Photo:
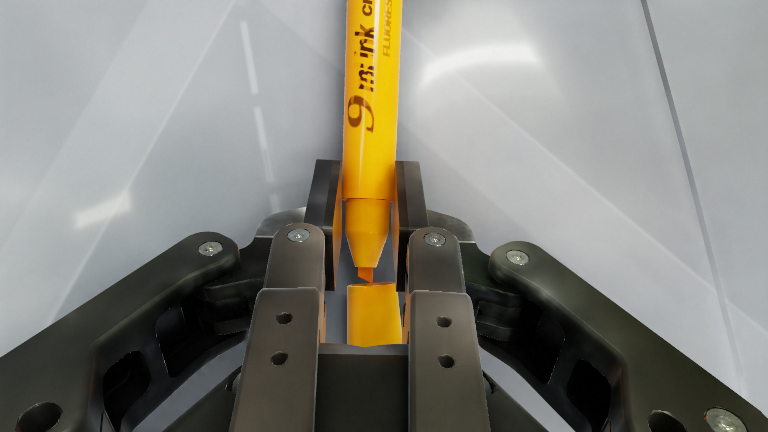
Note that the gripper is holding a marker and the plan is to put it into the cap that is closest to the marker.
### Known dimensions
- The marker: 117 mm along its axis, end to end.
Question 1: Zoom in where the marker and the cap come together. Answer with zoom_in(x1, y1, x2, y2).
zoom_in(300, 200, 410, 310)
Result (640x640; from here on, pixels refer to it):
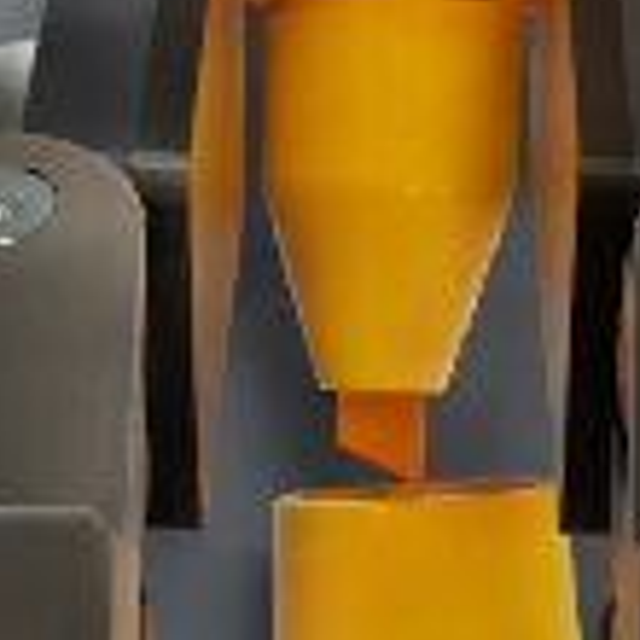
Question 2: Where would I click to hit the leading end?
(388,482)
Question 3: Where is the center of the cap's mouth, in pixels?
(419,490)
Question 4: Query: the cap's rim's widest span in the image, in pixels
246 px
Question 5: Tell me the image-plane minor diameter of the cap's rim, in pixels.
15 px
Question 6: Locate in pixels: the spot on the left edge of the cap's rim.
(295,497)
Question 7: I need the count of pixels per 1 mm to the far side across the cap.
1.1
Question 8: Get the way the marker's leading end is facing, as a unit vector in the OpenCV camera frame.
[-0.03, 1.00, -0.05]
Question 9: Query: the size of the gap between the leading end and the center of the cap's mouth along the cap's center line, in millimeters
0.7 mm
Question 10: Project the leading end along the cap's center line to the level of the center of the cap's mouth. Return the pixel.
(389,495)
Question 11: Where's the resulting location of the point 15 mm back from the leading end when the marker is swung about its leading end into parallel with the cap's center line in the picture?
(374,207)
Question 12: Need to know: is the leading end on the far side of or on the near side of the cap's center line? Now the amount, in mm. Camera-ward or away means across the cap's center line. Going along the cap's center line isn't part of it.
Can't tell exactly from this view: somewhere between 21.0 mm to the near side and 1.0 mm to the far side. I'd look again from closer, or from another side.
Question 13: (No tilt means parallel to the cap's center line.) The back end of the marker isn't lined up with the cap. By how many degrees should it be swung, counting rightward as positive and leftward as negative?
-5.0°
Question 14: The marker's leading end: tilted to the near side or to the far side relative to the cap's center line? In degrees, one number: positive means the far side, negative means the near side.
1.6
